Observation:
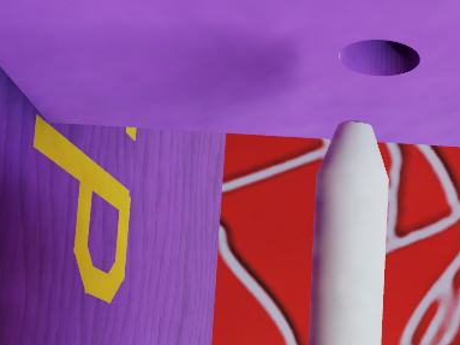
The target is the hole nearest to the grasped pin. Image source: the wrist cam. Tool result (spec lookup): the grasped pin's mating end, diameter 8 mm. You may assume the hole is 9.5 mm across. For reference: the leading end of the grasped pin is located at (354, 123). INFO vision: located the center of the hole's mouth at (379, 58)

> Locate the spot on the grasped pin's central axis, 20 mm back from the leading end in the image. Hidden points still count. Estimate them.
(346, 305)
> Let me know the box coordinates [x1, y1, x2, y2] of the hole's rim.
[338, 39, 420, 76]
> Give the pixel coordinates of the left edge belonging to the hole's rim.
(338, 56)
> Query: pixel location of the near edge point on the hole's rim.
(380, 39)
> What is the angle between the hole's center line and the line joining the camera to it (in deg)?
65°
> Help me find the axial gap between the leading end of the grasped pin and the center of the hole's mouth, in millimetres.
9.5 mm
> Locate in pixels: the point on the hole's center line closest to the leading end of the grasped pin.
(375, 137)
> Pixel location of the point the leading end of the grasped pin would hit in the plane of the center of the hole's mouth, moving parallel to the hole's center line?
(359, 41)
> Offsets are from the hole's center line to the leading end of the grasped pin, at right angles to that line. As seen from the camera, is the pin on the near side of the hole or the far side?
near
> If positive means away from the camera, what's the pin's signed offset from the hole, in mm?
-4.1 mm
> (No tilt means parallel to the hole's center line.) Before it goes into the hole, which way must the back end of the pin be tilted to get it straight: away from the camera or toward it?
The back end must be tilted 7° toward the camera.
